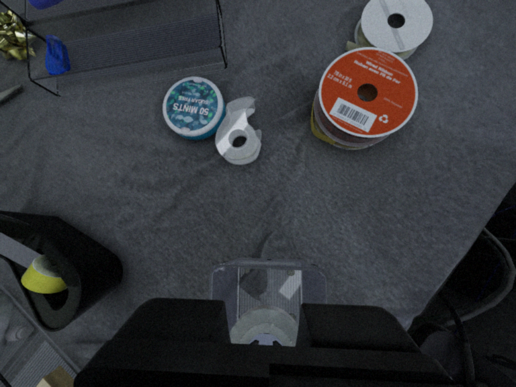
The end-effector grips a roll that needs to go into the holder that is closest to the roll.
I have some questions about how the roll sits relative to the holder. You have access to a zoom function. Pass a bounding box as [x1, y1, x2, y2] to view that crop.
[130, 127, 390, 387]
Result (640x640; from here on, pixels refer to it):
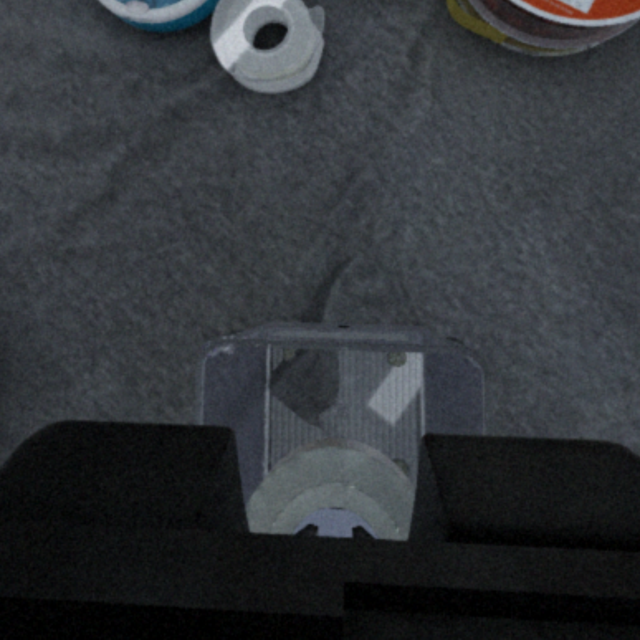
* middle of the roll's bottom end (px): (337, 543)
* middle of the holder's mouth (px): (339, 499)
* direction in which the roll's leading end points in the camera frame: [0.08, 0.37, 0.92]
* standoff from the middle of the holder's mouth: 20.8 mm
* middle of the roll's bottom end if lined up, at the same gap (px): (336, 542)
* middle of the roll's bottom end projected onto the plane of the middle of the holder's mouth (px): (339, 500)
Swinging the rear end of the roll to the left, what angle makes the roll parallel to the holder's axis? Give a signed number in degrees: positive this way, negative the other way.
-1
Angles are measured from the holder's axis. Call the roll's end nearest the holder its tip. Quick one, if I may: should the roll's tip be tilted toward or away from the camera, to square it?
Toward
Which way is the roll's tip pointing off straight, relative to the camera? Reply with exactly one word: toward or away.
away
